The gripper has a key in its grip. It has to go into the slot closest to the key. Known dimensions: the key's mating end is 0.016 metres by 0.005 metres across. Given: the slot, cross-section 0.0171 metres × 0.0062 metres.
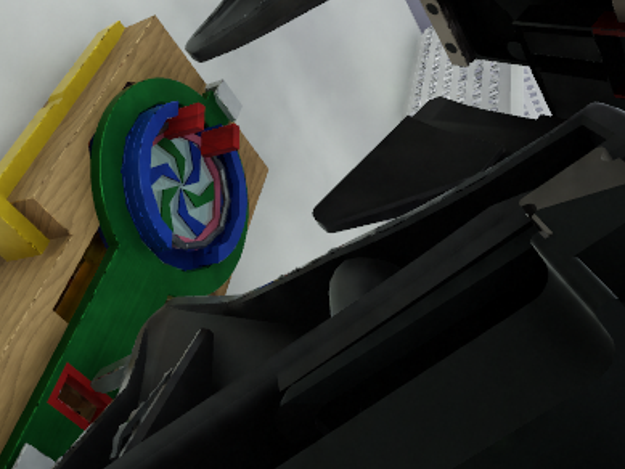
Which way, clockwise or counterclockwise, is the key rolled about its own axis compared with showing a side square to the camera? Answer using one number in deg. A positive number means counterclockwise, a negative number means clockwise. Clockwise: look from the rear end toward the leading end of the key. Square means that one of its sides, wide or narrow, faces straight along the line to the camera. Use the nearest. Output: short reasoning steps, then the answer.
Across its leading end, its midline runs from [89, 380] to [122, 416]
Square to the camera, that would run from [97, 374] to [115, 423]
So it's rolled about 28° counterclockwise
Answer: 28
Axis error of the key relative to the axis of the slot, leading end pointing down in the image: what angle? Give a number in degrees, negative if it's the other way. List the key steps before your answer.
Leading end at [106, 398]
10 mm back along its center line: [129, 388]
If it were straight, that would be at [131, 398]
The difference has a component of 10.3 px up in the image
At about 3.88 px/mm, that's 10.3 / 3.88 = 2.7 mm
Its rear end leans asin(2.7 / 10) = 16° that way, so its leading end points down in the image
Answer: 16
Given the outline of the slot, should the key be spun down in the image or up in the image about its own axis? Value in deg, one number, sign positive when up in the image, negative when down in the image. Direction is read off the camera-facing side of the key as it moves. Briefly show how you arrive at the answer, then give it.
Across its leading end, its midline runs from [89, 380] to [122, 416]
Matched to the slot, that would run from [87, 386] to [124, 410]
So it's rolled about 16° up in the image
Answer: -16
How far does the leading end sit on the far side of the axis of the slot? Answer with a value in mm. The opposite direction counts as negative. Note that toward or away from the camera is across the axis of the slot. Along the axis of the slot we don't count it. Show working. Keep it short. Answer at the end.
Leading end at [106, 398], slot at [83, 402]
Gap along the axis ≈ 6.5 mm
Pushed straight in, it lands at [90, 399]
Its miss has a component of 6.5 px away from the camera
Scale that way ≈ 2.67 px/mm
Offset = 6.5 / 2.67 = 2.4 mm
Answer: 2.4
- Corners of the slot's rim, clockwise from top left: [69, 376], [107, 406], [98, 428], [58, 398]
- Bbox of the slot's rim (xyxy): [58, 376, 107, 428]
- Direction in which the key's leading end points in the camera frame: [-0.75, 0.48, 0.46]
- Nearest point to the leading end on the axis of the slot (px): [99, 402]
